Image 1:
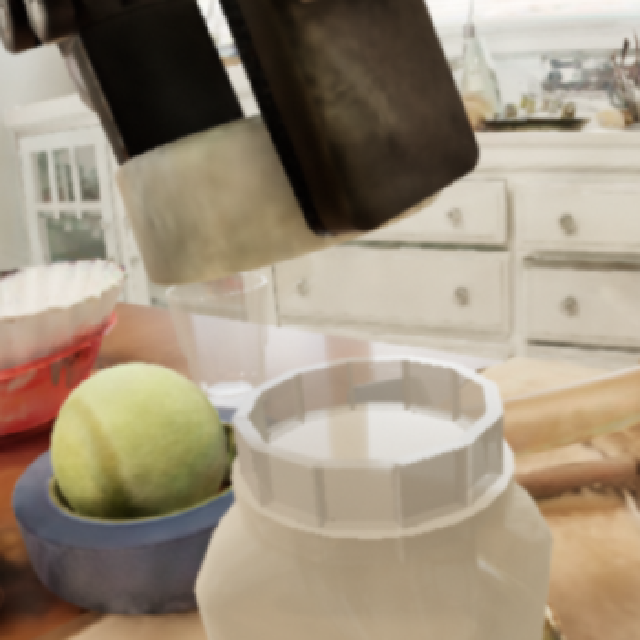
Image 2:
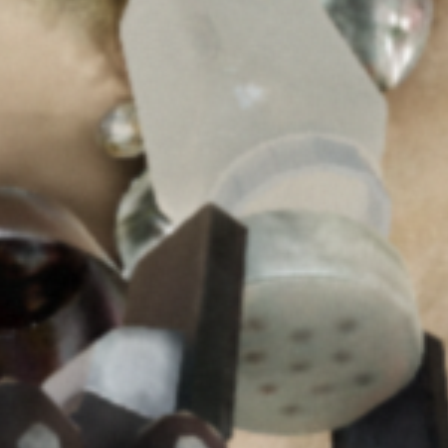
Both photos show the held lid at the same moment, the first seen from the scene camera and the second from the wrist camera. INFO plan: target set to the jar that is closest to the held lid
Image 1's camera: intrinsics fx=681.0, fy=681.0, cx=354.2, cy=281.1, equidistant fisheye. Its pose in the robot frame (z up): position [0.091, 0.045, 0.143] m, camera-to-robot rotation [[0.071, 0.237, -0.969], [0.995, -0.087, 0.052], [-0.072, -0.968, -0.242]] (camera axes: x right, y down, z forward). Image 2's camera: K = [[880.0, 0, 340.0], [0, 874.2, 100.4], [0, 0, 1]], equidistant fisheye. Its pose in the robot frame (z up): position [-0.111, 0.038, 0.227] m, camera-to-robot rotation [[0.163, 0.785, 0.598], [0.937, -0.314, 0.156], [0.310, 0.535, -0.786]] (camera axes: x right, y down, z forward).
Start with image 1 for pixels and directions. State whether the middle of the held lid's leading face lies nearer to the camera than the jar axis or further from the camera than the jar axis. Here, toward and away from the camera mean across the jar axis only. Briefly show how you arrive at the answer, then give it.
Image 1: leading end at (295,237), jar at (367,402)
Image 2: leading end at (289,295), jar at (307,236)
Let g be the gap along the axis, d the offset away from image 1's camera, and s the offset to the right in image 1
s ≈ -7.7 mm
In image 1 it looks 22.4 mm out along the axis: 0.91 g + 0.41 d + 0.02 s = 22.4
In image 2 it looks 8.0 mm out along the axis: 0.71 g - 0.7 d + 0.08 s = 8.0
Solving: g = 20.8 mm, d = 8.8 mm
So: further
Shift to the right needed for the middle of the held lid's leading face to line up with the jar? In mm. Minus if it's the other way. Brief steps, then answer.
Leading end at (295,237), jar at (367,402)
Gap along the axis ≈ 20.8 mm
Pushed straight on, it lands at (309,382)
Its miss has a component of 56.6 px to the left
Scale that way ≈ 7.34 px/mm
Offset = 56.6 / 7.34 = 7.7 mm
So: 7.7
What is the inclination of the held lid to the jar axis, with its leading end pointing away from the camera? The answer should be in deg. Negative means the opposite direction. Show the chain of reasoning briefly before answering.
If it were straight, the held lid would be seen about 80° from end-on
It's seen about 84° from end-on
Its tail end leans 84 - 80 = 4° further from the camera, so its leading end points nearer to the camera
So: -4
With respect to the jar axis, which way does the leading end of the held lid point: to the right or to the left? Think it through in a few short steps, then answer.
Leading end at (295,237)
10 mm back along its center line: (273,166)
If it were straight, that would be at (288,163)
The difference has a component of 15.7 px to the left
At about 7.55 px/mm, that's 15.7 / 7.55 = 2.1 mm
Its tail end leans asin(2.1 / 10) = 12° that way, so its leading end points to the right
So: right
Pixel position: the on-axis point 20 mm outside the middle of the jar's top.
(356,251)
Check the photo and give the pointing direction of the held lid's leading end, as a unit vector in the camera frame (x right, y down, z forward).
[0.28, 0.94, 0.20]
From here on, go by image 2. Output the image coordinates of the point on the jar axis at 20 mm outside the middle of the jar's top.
(339,308)
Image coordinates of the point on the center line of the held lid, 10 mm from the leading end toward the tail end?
(293,338)
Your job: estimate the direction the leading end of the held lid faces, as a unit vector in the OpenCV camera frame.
[-0.10, -0.55, 0.83]
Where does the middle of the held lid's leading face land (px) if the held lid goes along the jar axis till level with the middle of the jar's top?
(259,217)
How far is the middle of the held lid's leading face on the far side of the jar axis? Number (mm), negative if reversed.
-9.3
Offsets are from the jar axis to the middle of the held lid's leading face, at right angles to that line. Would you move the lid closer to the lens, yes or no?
No
